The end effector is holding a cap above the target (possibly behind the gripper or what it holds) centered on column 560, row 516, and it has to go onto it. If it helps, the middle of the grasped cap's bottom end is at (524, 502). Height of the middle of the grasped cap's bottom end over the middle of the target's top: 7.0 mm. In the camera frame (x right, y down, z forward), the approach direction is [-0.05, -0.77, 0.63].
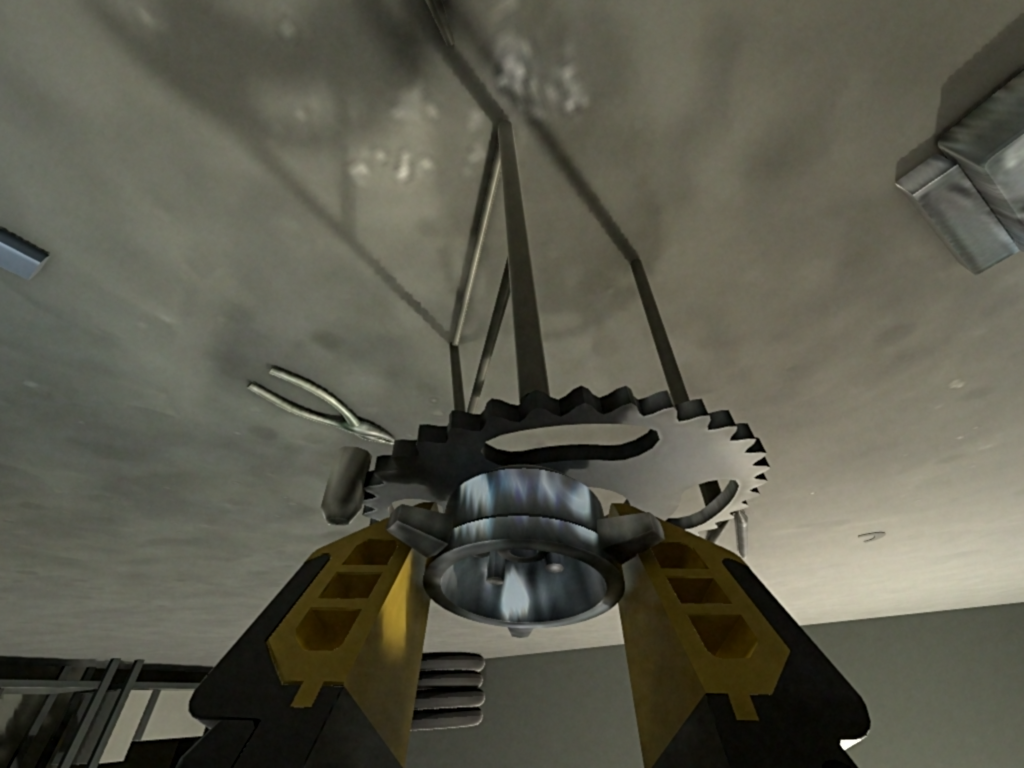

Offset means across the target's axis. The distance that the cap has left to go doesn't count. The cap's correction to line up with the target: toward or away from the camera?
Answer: Away
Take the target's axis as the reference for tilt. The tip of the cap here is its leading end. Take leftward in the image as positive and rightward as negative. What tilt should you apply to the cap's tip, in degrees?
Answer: 4°
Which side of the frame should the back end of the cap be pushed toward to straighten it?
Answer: Right
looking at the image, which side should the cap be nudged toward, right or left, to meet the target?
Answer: right
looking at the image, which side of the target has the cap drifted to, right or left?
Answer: left
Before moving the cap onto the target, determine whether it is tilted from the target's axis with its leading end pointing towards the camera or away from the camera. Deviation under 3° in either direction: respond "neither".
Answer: Away
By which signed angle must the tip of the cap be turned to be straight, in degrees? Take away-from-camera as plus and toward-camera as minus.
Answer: -11°
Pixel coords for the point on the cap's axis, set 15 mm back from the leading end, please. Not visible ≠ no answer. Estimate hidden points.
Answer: (523, 544)
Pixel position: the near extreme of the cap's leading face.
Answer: (518, 461)
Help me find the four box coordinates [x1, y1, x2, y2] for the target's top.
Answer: [363, 405, 767, 569]
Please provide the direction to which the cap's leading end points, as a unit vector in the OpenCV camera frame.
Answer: [0.04, -0.64, 0.77]
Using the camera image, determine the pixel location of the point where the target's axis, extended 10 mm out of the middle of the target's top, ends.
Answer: (563, 541)
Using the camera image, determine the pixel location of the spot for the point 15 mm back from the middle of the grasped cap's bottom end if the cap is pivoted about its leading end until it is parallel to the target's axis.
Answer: (527, 548)
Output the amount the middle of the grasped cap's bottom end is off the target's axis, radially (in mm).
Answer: 37.2
